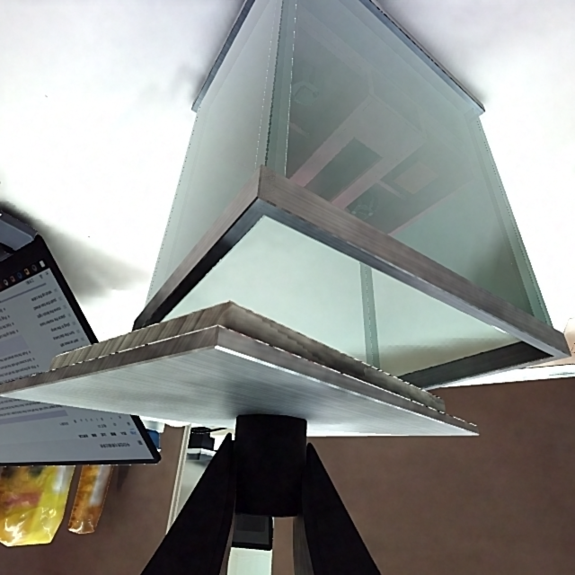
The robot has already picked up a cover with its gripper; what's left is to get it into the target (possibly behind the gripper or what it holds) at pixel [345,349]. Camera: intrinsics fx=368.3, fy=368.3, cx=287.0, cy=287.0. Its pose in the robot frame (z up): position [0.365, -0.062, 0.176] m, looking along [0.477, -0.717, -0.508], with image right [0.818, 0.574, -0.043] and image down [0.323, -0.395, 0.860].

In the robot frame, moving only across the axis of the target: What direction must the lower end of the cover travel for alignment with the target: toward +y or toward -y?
+y
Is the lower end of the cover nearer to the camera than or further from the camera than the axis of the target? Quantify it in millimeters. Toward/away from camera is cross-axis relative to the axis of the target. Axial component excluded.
Nearer, 2.4 mm
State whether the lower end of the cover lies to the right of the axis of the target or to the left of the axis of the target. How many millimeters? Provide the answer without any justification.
Left, 22.3 mm
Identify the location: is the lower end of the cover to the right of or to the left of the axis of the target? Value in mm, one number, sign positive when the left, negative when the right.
22.3
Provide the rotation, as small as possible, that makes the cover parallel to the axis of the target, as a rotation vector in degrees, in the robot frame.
[-4, -2, 0]
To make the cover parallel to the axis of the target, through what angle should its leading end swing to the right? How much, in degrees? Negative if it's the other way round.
-1
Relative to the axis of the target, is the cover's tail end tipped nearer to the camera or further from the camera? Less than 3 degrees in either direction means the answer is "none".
Further
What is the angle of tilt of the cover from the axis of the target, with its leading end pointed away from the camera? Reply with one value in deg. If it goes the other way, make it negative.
-5
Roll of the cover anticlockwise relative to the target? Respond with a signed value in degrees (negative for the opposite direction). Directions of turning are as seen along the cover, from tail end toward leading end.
-16
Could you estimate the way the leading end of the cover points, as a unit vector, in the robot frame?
[-0.04, 0.07, -1.00]
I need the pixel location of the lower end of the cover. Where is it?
(273, 379)
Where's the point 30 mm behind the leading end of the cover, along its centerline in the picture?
(266, 490)
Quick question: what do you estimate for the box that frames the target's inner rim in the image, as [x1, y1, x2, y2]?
[142, 216, 553, 399]
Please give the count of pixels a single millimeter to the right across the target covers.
3.1
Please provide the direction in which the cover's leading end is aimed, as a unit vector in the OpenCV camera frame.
[0.05, -0.90, 0.43]
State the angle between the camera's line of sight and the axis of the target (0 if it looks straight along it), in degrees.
69 degrees
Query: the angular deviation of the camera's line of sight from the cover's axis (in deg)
78 degrees
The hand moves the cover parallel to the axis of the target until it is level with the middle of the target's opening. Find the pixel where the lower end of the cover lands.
(275, 344)
